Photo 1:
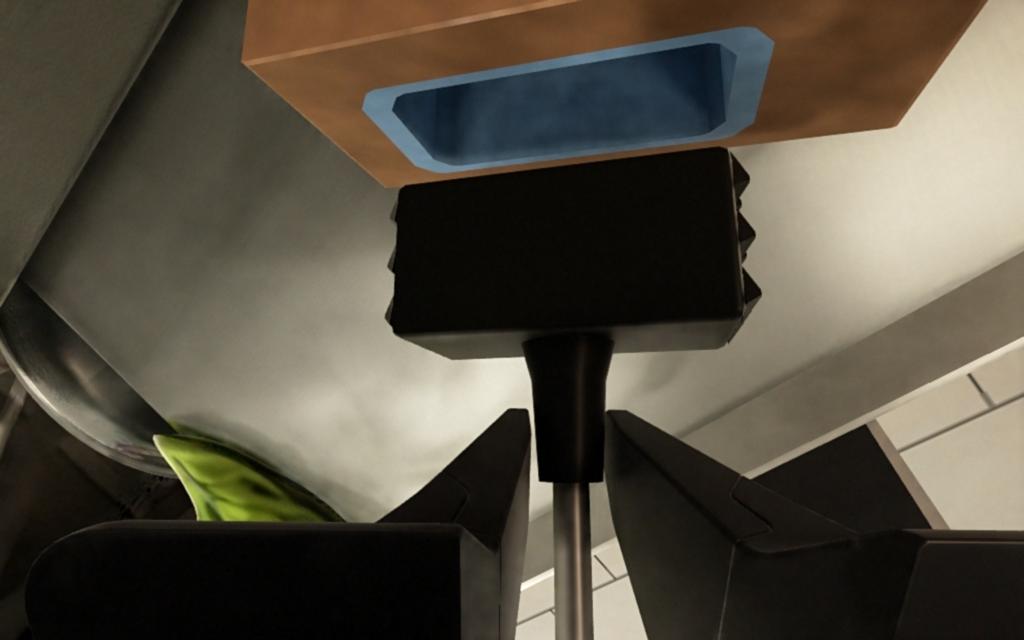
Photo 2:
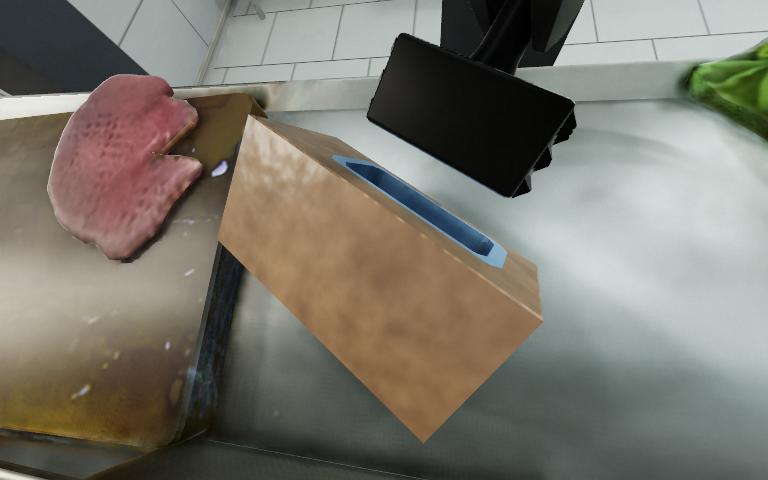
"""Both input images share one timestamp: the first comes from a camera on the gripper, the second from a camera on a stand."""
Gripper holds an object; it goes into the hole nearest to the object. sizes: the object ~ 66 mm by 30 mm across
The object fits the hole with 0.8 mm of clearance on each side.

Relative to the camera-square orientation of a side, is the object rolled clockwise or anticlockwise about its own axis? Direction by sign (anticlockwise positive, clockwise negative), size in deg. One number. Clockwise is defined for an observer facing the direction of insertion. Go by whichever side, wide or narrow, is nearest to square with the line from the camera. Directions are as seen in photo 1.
9
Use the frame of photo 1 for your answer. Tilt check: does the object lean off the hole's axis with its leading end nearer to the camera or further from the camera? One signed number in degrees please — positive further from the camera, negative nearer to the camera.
1
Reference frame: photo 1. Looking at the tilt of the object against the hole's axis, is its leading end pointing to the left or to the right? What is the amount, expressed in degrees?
left, 1 deg
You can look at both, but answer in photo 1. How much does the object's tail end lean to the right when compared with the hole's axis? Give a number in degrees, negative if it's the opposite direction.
1
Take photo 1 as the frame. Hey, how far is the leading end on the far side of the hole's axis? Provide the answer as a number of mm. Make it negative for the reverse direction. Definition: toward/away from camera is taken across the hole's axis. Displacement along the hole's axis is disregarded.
-2
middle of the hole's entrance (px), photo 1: (560, 115)
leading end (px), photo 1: (564, 197)
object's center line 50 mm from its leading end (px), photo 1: (570, 452)
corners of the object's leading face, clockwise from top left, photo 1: (392, 182), (735, 139), (718, 211), (447, 237)
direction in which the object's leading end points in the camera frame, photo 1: [0.00, -0.97, 0.22]
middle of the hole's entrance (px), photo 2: (419, 203)
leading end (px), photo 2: (441, 159)
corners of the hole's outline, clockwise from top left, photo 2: (339, 160), (377, 166), (495, 243), (485, 259)
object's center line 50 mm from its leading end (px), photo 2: (524, 9)
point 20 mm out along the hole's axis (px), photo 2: (445, 159)
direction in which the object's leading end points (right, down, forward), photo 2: [-0.43, 0.81, 0.40]
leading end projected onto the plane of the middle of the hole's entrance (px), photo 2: (416, 202)
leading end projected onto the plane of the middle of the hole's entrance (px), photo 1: (563, 111)
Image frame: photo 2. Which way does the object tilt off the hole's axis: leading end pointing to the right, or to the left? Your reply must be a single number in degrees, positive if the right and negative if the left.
1
